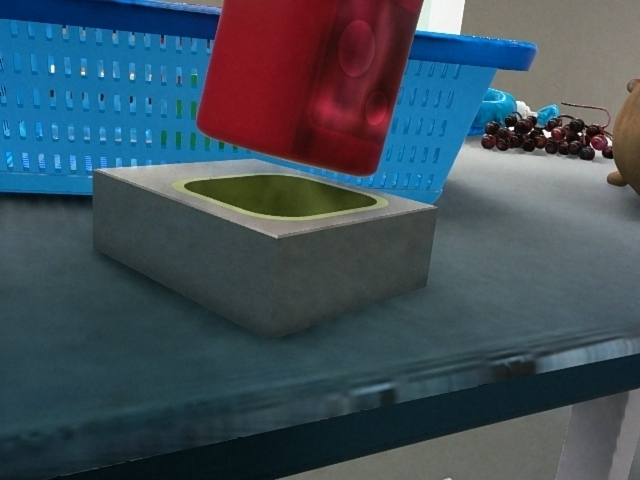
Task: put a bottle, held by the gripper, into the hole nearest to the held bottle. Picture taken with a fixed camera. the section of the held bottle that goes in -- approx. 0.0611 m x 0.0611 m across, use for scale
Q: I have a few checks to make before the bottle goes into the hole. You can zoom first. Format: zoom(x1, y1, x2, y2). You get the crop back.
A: zoom(50, 0, 440, 390)
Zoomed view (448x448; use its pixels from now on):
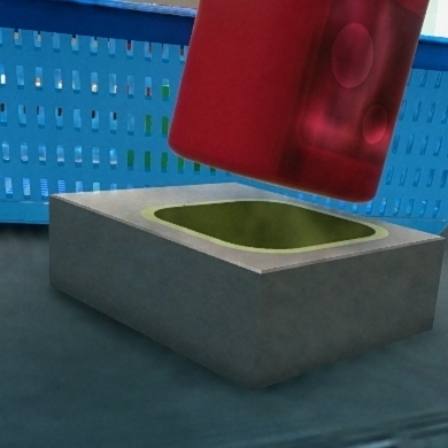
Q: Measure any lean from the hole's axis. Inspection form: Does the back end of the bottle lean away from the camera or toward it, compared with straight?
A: The back end leans 7.0° away from the camera.
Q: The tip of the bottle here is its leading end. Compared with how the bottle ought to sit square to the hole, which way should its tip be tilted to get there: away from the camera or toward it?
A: Away from the camera
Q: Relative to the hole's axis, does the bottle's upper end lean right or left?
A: Right
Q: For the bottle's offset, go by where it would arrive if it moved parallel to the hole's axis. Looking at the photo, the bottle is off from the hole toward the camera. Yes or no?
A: No
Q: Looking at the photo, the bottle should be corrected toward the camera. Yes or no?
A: Yes
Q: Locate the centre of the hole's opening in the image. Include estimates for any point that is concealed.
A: (265, 221)
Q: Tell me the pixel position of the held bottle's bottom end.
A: (269, 180)
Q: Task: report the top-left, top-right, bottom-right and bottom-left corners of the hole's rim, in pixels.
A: (134, 210), (268, 198), (394, 232), (261, 254)
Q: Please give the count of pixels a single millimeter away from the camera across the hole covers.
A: 0.6
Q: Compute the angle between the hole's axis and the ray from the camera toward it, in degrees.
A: 77.9 deg
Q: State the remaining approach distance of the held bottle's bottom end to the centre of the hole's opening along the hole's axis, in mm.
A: 13.3 mm
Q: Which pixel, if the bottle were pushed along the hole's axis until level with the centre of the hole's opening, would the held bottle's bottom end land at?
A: (266, 218)
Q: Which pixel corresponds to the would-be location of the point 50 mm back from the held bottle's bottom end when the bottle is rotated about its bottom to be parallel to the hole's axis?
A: (281, 28)
